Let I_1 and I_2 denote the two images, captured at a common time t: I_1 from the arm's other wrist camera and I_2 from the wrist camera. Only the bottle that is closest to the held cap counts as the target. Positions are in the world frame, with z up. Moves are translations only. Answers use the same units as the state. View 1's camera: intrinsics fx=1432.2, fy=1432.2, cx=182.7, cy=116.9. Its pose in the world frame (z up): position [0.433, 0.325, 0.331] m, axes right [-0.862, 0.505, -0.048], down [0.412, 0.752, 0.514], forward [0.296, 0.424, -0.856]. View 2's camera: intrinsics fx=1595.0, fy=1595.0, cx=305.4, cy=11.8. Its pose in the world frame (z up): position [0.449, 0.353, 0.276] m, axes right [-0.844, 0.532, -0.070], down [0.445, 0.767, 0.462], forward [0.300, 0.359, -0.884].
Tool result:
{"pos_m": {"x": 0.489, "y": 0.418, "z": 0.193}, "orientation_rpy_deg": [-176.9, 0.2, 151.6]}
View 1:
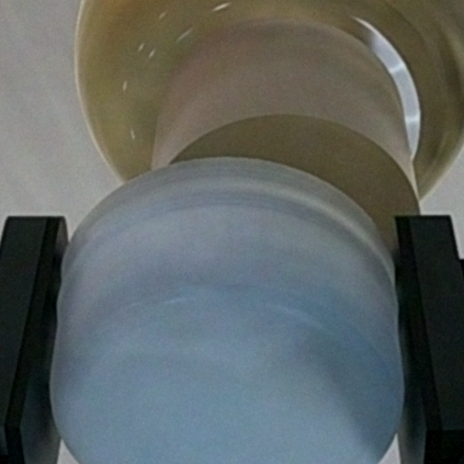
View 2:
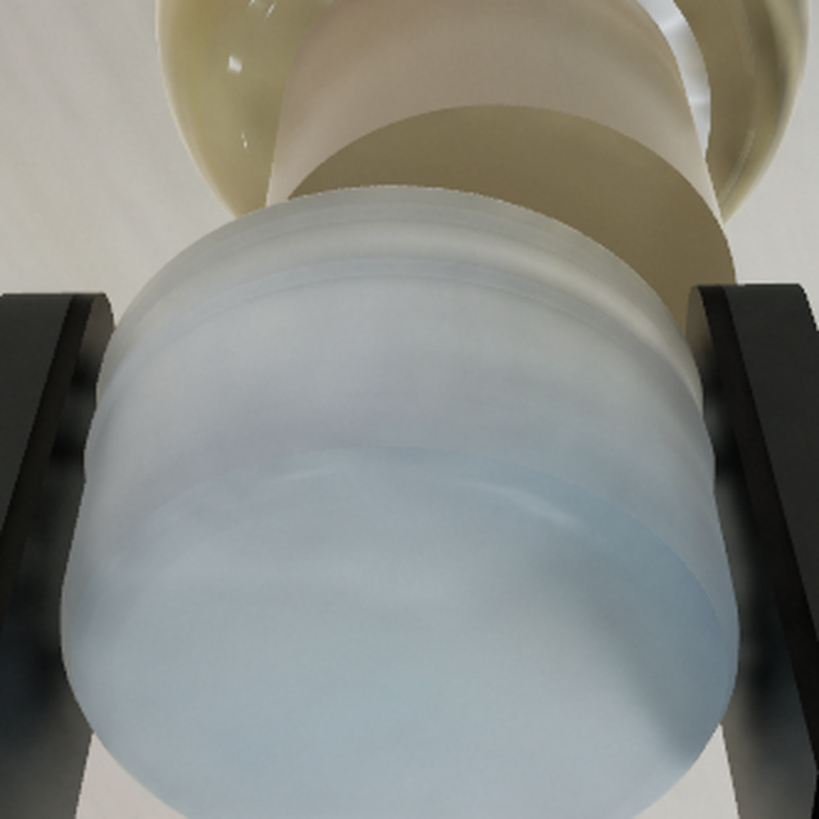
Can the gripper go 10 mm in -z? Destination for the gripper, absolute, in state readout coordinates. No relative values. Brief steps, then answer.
Now at {"x": 0.489, "y": 0.418, "z": 0.193}
Move by {"x": 0.000, "y": 0.000, "z": -0.010}
x: 0.489 + 0.000 = 0.489
y: 0.418 + 0.000 = 0.418
z: 0.193 - 0.010 = 0.183
Answer: {"x": 0.489, "y": 0.418, "z": 0.183}
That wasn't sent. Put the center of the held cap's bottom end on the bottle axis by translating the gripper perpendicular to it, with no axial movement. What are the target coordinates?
{"x": 0.482, "y": 0.420, "z": 0.193}
